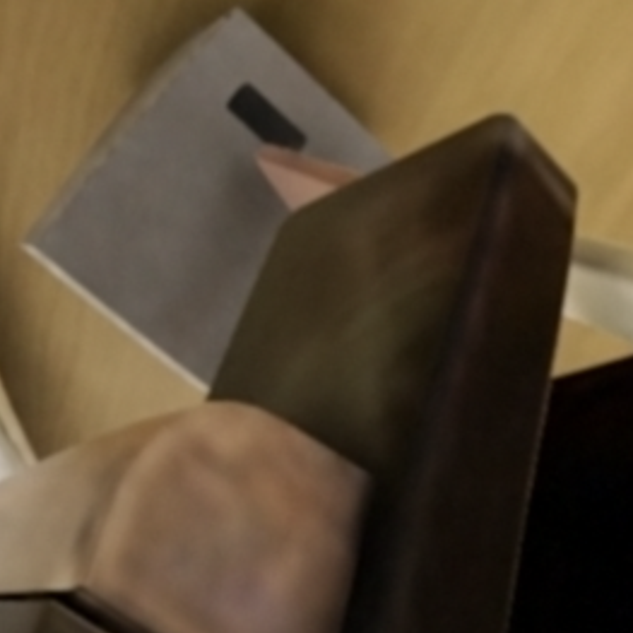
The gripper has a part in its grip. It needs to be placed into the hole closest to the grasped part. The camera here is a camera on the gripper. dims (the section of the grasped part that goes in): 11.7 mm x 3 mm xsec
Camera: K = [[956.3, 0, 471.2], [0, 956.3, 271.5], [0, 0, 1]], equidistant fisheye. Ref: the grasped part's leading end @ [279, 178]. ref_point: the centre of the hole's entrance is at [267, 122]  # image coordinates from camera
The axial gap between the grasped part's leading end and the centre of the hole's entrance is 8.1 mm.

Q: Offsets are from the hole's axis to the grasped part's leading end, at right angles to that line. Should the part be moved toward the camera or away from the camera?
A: away from the camera
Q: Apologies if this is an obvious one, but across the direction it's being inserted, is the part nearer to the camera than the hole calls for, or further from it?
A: nearer
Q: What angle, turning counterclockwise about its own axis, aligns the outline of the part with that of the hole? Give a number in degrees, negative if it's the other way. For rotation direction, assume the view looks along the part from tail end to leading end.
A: 11
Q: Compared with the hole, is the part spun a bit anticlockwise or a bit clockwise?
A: clockwise
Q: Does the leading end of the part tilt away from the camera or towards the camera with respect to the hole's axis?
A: away
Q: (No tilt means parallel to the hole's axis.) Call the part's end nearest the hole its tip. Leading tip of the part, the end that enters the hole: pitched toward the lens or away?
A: Away
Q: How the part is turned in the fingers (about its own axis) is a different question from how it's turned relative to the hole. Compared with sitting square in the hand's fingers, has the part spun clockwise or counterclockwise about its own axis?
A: clockwise
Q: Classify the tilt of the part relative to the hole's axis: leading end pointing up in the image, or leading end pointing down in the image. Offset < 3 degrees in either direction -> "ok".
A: up
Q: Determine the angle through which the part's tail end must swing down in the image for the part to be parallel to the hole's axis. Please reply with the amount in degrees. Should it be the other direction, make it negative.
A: -7
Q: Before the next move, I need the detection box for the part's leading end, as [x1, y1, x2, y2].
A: [254, 146, 304, 210]
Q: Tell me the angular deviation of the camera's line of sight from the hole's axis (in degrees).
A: 19 degrees
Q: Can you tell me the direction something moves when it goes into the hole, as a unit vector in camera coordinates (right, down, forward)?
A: [-0.51, -0.04, 0.86]
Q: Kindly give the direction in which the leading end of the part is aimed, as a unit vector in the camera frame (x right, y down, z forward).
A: [-0.45, -0.18, 0.88]
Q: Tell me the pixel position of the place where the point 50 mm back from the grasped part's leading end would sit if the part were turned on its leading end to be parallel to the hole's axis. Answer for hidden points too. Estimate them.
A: [439, 156]
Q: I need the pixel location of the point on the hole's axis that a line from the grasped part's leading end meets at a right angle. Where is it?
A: [284, 117]
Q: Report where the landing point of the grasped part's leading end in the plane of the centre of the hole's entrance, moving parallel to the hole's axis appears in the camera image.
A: [262, 181]
